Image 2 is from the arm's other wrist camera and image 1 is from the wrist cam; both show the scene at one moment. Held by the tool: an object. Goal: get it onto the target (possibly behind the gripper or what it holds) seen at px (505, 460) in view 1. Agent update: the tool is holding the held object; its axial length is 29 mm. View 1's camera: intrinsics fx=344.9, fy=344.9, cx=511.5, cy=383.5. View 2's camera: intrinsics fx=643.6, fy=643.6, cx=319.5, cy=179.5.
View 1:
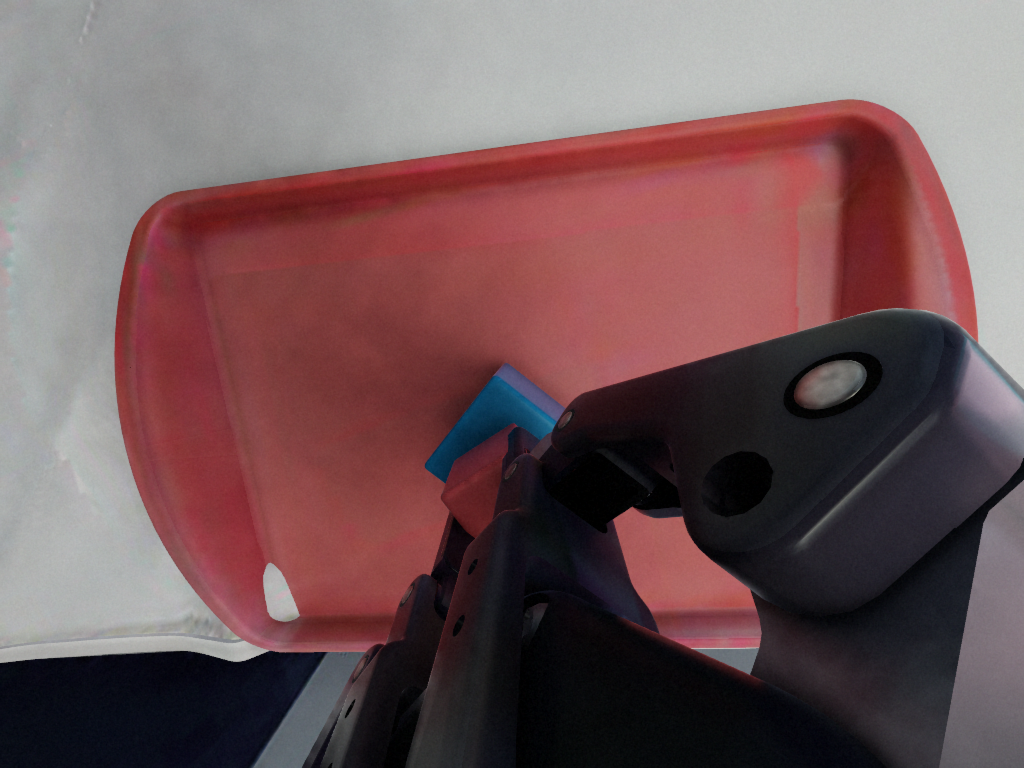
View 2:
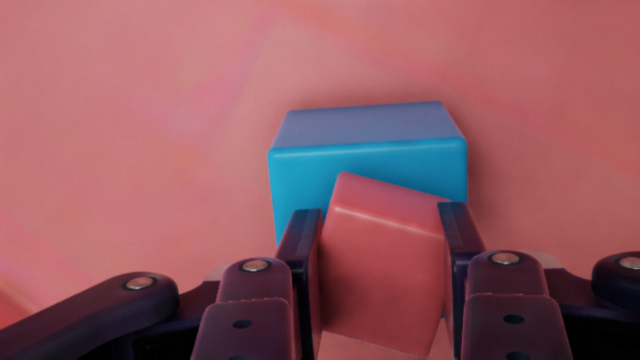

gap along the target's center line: 3 mm
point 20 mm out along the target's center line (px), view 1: (500,483)
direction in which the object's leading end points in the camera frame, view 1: [-0.01, -0.19, 0.98]
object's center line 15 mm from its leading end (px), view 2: (380,259)
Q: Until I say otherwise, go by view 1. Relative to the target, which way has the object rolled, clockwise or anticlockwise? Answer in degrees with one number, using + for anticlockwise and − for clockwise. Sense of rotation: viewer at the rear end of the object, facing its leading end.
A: -18.3
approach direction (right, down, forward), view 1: [0.07, -0.17, 0.98]
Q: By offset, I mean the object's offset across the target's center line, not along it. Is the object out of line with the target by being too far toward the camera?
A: No
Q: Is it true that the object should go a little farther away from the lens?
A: No
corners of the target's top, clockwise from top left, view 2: (265,151), (467,139), (469,319), (284,327)
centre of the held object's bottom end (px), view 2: (381,237)
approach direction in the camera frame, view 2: [0.05, -0.31, 0.95]
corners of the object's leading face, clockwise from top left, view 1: (452,460), (514,420), (554,478), (494,516)
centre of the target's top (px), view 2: (371,238)
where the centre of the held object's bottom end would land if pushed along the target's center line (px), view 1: (504,466)
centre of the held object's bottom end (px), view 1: (504,469)
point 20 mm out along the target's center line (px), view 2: (373,273)
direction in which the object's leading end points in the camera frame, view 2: [0.10, -0.25, 0.96]
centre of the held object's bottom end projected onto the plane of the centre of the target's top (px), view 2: (380,233)
